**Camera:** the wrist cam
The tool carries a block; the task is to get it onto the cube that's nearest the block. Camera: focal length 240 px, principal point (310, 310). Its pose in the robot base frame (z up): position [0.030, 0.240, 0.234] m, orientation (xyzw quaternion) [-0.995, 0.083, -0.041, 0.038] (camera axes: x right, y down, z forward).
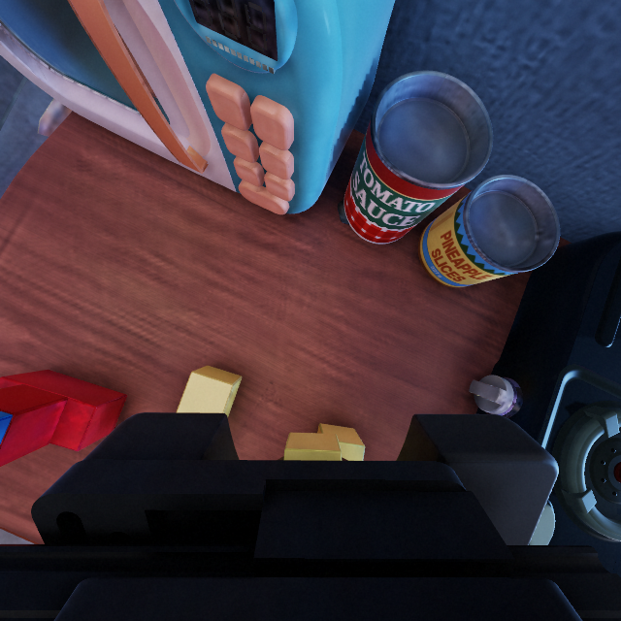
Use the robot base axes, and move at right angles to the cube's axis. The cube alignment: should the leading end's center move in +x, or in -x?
+x
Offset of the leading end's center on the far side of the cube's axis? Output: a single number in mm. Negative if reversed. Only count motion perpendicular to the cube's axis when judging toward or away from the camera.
-15.2
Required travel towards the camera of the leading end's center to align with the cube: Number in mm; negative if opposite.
-15.2
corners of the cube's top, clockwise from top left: (323, 439), (365, 445), (359, 492), (316, 486)
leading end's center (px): (311, 457)
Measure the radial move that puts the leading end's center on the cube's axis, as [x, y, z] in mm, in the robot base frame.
[18.2, -13.5, 0.0]
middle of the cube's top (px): (341, 465)
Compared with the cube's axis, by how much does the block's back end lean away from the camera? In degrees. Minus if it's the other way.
-7
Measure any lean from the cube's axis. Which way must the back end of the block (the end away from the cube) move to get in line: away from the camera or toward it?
Away from the camera
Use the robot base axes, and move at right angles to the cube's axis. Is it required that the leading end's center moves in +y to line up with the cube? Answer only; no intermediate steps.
no
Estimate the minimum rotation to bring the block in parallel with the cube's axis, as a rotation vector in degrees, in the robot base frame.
[7, 3, 0]
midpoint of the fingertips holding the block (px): (309, 463)
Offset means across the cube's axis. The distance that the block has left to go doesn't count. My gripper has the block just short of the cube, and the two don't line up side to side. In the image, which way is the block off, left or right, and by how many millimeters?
Left, 16.9 mm
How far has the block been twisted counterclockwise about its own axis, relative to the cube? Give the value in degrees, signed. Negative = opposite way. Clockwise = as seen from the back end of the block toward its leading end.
8
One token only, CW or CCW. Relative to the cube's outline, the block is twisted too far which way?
CCW
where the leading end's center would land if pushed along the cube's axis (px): (310, 450)
